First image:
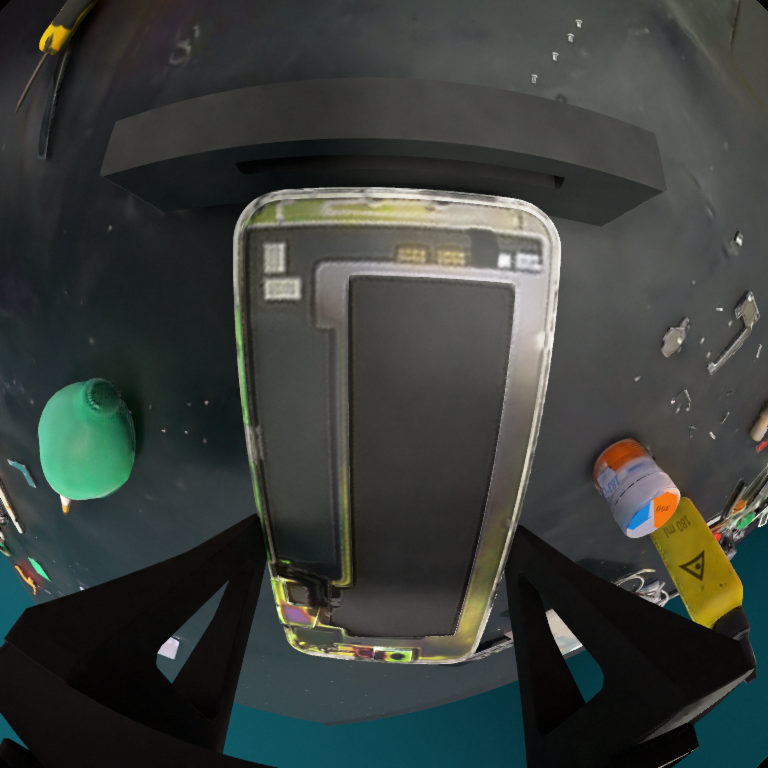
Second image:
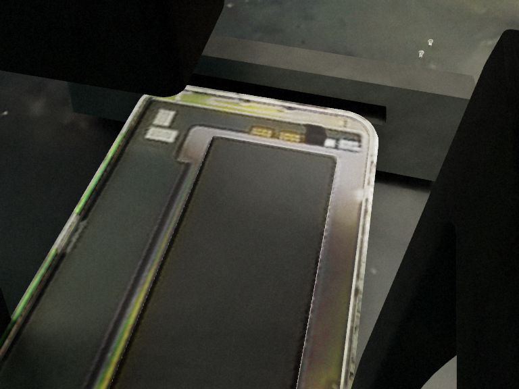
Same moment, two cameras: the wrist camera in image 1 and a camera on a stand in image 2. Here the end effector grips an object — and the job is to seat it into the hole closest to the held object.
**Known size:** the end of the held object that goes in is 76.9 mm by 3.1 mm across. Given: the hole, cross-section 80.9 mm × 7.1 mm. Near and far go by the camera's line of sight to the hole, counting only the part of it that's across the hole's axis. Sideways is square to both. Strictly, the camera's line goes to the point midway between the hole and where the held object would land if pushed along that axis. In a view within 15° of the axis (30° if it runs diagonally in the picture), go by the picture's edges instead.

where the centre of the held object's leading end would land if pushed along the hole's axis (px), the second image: (269, 87)
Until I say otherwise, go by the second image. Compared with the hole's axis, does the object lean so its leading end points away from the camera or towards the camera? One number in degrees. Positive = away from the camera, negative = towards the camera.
-12
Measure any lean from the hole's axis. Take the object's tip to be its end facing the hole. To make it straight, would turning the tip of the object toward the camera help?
No
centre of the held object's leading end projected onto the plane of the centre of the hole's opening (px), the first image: (402, 157)
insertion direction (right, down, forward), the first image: [0.05, -1.00, -0.08]
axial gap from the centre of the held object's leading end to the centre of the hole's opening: 7.9 mm
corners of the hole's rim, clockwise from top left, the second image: (157, 67), (389, 107), (384, 125), (159, 85)
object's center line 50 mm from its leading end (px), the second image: (218, 220)
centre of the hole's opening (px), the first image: (401, 163)
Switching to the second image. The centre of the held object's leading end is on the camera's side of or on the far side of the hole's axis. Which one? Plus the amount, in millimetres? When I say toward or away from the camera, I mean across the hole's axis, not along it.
camera's side, 2.9 mm
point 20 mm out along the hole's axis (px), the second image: (254, 124)
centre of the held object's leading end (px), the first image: (401, 186)
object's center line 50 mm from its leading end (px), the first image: (390, 402)
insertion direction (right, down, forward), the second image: [0.23, -0.61, 0.76]
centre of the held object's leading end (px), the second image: (264, 98)
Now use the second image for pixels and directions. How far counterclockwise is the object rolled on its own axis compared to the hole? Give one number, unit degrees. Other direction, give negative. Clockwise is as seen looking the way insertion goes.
+1
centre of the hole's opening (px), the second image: (268, 95)
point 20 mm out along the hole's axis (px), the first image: (398, 240)
